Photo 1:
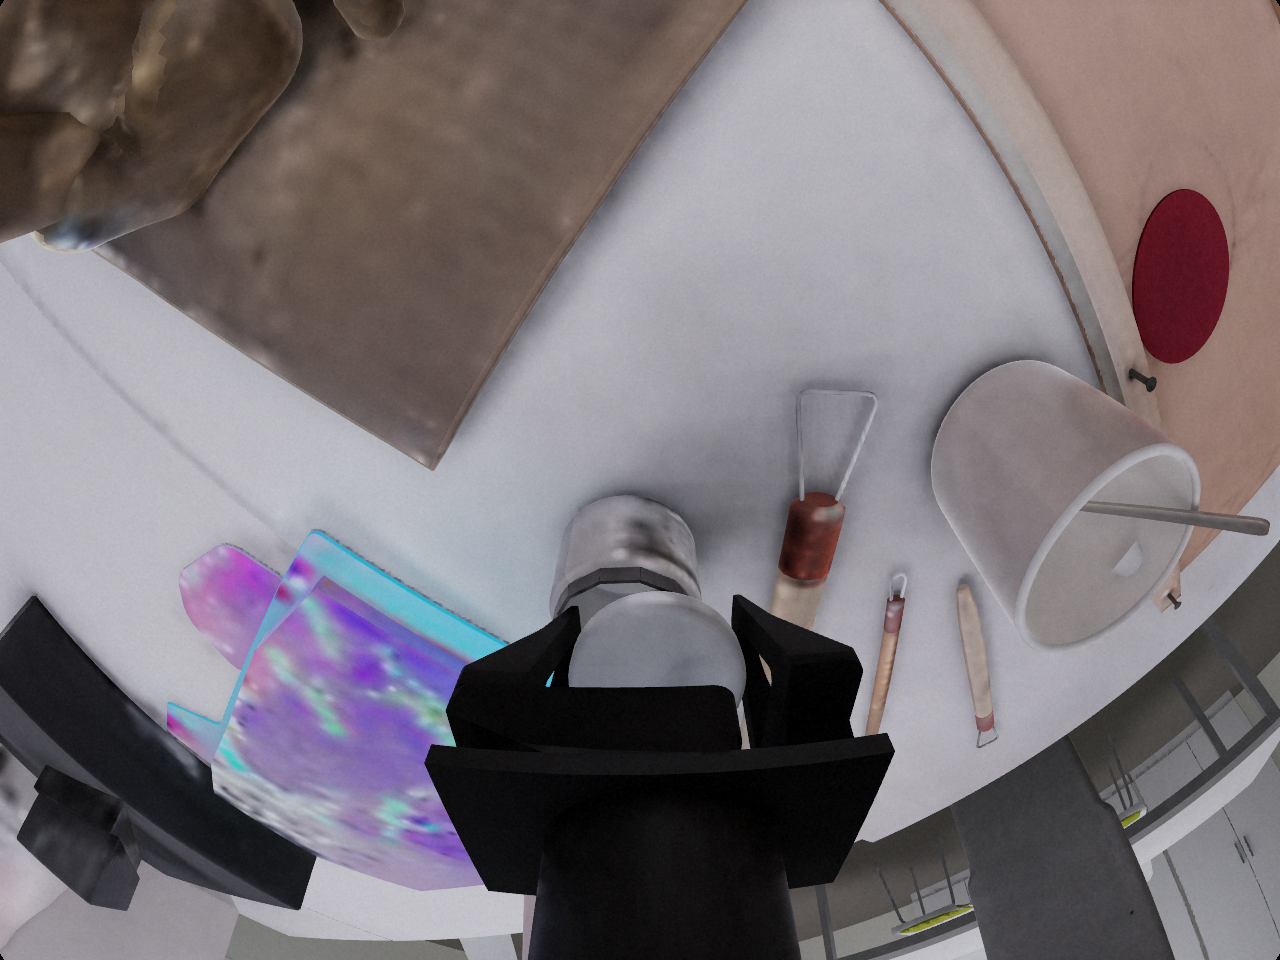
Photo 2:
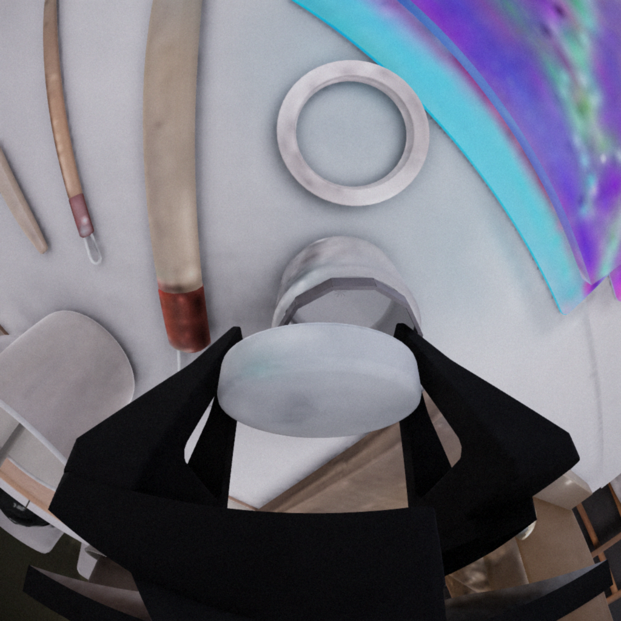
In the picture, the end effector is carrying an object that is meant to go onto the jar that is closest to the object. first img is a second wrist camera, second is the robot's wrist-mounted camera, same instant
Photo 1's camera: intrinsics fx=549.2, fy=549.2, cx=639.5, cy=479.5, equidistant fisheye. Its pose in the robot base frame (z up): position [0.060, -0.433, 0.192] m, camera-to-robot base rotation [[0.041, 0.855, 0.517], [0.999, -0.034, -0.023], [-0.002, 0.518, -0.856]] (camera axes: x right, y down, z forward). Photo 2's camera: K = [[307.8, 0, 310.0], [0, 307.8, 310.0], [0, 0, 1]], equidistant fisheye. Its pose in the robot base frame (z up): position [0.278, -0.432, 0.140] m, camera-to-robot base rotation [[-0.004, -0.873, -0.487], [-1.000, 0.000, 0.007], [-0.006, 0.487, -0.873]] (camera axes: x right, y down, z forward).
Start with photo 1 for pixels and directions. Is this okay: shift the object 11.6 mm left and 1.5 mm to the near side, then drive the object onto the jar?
No. Tilt the object's rear end 22° to the far side, pivoting on its leading end. Then make that move, and slide it straight on.
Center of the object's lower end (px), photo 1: (657, 669)
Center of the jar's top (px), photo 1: (625, 632)
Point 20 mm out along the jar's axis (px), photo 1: (623, 674)
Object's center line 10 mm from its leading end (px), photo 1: (657, 684)
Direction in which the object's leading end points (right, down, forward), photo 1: [0.01, -0.16, 0.99]
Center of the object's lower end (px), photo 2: (319, 380)
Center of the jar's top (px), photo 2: (350, 353)
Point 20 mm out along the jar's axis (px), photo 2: (356, 391)
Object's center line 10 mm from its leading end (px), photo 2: (319, 410)
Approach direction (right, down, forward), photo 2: [0.01, -0.49, 0.87]
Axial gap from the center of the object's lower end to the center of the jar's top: 16.8 mm
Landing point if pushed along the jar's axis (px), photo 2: (318, 348)
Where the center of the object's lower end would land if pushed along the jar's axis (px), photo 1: (656, 635)
